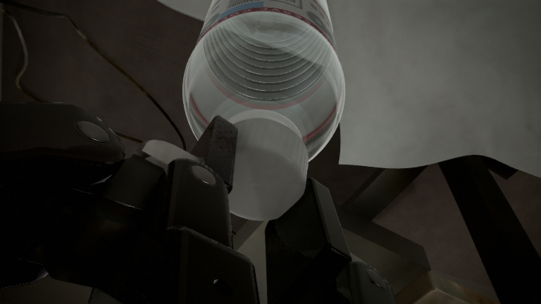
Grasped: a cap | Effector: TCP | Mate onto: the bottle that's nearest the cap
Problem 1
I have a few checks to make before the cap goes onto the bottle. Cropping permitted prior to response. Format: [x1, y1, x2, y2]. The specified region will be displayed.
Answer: [120, 20, 330, 230]
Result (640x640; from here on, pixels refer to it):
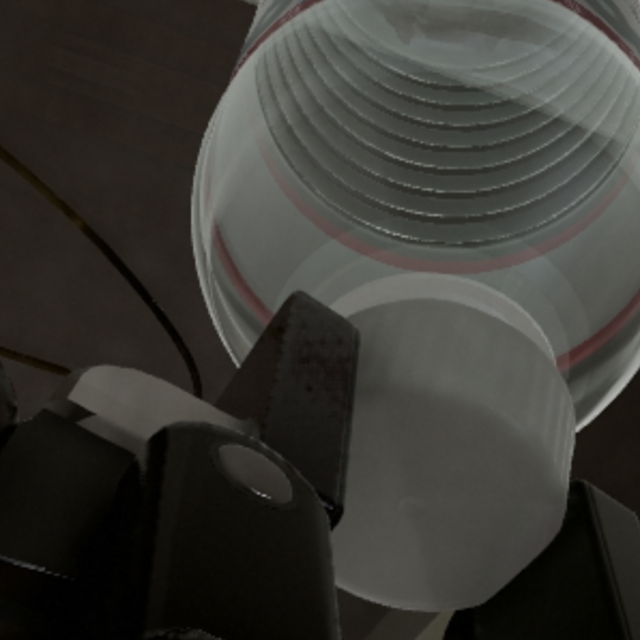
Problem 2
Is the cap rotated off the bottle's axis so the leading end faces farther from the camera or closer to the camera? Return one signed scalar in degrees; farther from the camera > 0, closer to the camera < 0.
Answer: 0.2
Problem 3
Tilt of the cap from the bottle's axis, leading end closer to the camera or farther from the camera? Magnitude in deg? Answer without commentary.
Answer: 0.2° farther
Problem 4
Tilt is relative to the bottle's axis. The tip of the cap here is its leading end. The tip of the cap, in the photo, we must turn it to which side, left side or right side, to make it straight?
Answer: left
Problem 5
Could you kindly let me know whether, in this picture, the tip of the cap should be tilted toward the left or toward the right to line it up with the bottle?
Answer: The tip should be tilted toward the left.
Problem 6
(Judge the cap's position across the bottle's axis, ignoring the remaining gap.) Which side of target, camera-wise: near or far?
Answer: Near.
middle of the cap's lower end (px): x=432, y=422
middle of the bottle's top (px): x=427, y=390
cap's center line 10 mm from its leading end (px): x=416, y=488
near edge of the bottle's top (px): x=435, y=278
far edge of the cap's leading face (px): x=424, y=528
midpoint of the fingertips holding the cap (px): x=402, y=487
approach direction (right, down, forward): [0.03, -0.60, 0.80]
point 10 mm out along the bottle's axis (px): x=423, y=447
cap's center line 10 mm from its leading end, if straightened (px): x=427, y=489
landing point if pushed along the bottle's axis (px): x=438, y=327
